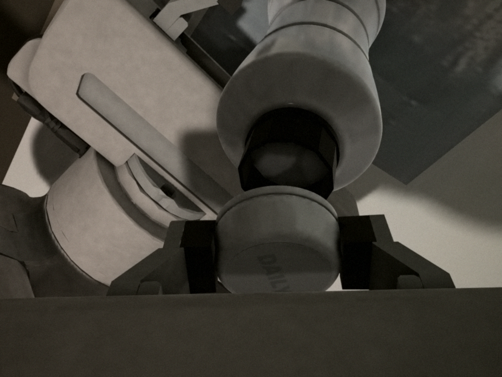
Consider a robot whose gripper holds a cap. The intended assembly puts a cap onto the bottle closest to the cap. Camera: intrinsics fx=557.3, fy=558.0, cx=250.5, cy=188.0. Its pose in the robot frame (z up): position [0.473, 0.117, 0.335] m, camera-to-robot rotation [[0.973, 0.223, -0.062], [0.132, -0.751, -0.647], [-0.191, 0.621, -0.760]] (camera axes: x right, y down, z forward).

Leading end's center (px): (276, 226)
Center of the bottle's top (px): (285, 178)
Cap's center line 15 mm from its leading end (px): (277, 264)
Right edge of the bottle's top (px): (333, 189)
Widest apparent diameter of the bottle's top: 95 px
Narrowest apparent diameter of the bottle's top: 74 px
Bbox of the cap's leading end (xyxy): [214, 184, 338, 262]
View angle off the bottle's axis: 38.6 degrees
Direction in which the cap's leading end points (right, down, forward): [0.00, -0.73, 0.68]
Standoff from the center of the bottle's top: 0.0222 m
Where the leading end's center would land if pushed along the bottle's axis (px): (286, 184)
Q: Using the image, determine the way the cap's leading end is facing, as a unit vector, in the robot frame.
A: [-0.20, 0.11, -0.97]
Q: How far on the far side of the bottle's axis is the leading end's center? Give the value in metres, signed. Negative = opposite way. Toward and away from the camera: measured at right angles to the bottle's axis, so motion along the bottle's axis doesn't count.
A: 0.0026
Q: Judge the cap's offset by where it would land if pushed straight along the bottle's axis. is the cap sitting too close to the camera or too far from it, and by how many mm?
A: too far from the camera, 2.6 mm
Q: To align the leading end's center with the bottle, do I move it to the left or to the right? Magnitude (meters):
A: Left, 0.0008 m
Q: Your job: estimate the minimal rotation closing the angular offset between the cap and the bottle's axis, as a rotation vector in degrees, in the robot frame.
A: [-6, -12, 0]
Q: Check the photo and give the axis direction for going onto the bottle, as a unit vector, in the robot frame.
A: [0.00, 0.00, -1.00]
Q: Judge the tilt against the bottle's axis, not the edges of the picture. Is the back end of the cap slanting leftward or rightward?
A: It slants rightward.
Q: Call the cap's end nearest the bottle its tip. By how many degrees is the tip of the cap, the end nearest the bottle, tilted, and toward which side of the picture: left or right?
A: 11.6° to the left
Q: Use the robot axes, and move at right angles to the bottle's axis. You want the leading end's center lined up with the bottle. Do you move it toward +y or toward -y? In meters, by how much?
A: +y, 0.0026 m
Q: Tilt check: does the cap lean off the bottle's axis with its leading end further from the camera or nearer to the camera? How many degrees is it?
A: Nearer, 6.3 degrees
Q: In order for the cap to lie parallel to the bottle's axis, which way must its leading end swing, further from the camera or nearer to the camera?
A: Further
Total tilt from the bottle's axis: 13.2 degrees
